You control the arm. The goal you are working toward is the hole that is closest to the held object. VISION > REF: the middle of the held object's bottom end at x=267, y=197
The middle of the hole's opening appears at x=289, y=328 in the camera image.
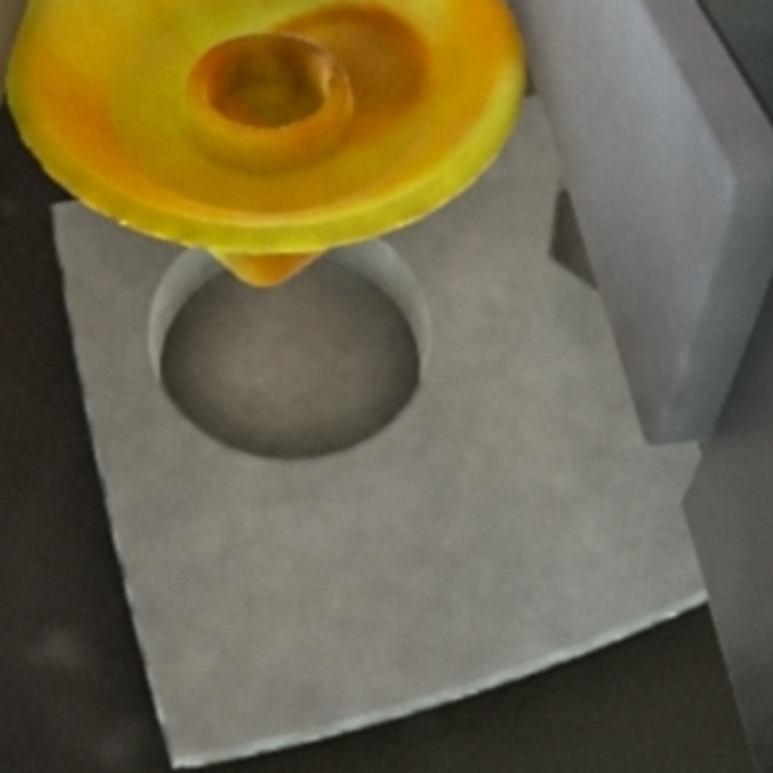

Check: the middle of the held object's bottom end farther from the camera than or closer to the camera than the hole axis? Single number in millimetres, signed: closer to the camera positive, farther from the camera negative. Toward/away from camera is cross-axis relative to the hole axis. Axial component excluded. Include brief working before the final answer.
Lower end at x=267, y=197, hole at x=289, y=328
Gap along the axis ≈ 18.6 mm
Pushed straight in, it lands at x=271, y=290
Its miss has a component of 38.4 px farther from the camera
Scale that way ≈ 9.43 px/mm
Offset = 38.4 / 9.43 = 4.1 mm
So: -4.1

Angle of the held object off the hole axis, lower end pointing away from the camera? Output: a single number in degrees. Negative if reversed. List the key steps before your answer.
If it were straight, the held object would be seen about 29° from end-on
It's seen about 41° from end-on
Its upper end leans 41 - 29 = 12° farther from the camera, so its lower end points closer to the camera
So: -12

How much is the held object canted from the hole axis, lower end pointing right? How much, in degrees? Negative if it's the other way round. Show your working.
Lower end at x=267, y=197
10 mm back along its center line: x=266, y=110
If it were straight, that would be at x=265, y=131
The difference has a component of 1.4 px right
At about 13.48 px/mm, that's 1.4 / 13.48 = 0.1 mm
Its upper end leans asin(0.1 / 10) = 1° that way, so its lower end points left
So: -1
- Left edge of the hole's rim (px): x=148, y=328
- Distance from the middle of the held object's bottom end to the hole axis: 4.4 mm
